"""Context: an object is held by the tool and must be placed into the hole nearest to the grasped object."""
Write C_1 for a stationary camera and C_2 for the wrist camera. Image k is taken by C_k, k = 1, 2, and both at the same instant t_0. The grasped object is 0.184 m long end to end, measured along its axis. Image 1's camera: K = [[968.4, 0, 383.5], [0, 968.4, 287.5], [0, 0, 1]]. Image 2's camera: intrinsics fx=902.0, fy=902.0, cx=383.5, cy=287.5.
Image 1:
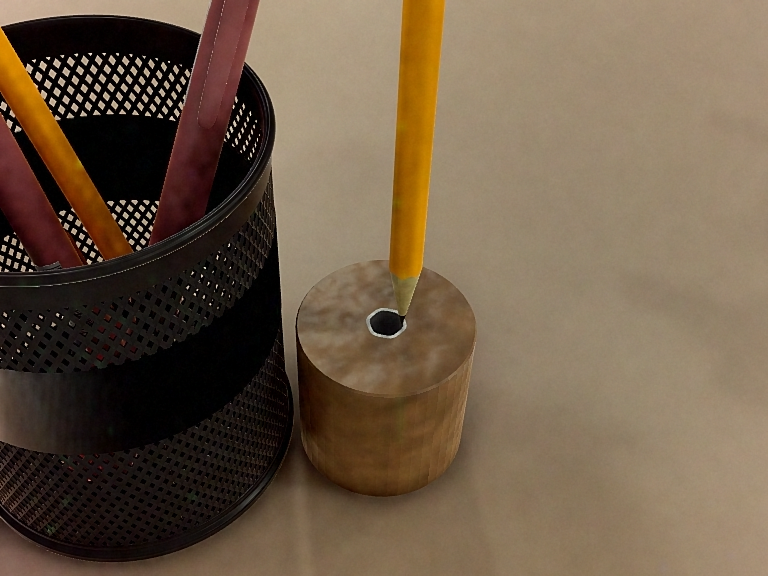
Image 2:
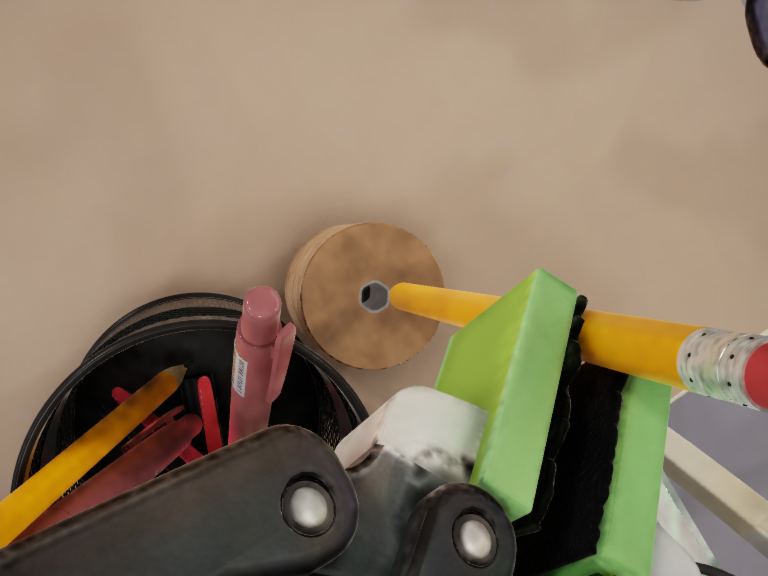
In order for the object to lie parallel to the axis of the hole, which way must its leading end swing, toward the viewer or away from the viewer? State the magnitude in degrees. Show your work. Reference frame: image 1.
If it were straight, the object would be seen about 41° from end-on
It's seen about 42° from end-on
Its back end leans 42 - 41 = 1° away from the viewer, so its leading end points toward the viewer
So: away, 1 degree
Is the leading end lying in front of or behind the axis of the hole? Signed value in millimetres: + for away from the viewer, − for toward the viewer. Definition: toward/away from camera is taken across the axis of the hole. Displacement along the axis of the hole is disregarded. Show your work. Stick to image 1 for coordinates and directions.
Image 1: leading end at [401, 322], hole at [386, 322]
Image 2: leading end at [388, 293], hole at [374, 296]
Let g be the gap along the axis, d the offset away from image 1's camera, and s the offset to the right in image 1
s ≈ 3.6 mm
In image 1 it looks 0.2 mm out along the axis: 0.66 g + 0.75 d - 0.01 s = 0.2
In image 2 it looks 3.6 mm out along the axis: 0.21 g - 0.8 d + 0.56 s = 3.6
Solving: g = 2.0 mm, d = -1.5 mm
So: -1.5
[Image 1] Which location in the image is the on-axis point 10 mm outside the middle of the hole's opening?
[387, 294]
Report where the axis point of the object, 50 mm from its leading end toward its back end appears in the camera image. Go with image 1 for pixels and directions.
[413, 153]
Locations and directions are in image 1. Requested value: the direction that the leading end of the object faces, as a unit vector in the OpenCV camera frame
[-0.03, 0.70, 0.71]
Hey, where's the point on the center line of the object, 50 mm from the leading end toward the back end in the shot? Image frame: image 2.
[432, 302]
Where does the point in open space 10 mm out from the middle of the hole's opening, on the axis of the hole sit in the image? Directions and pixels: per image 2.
[381, 299]
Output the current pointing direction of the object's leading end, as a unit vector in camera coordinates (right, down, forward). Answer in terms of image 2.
[-0.20, -0.04, 0.98]
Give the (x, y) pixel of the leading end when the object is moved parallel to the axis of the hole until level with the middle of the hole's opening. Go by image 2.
[386, 292]
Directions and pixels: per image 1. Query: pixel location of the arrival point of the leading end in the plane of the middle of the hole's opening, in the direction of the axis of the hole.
[401, 328]
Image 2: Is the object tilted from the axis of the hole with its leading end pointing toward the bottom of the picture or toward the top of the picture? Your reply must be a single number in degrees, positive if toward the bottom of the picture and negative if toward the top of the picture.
+1
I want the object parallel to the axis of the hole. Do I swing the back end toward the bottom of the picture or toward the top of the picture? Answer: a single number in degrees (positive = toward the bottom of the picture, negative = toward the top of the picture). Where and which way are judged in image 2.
+1
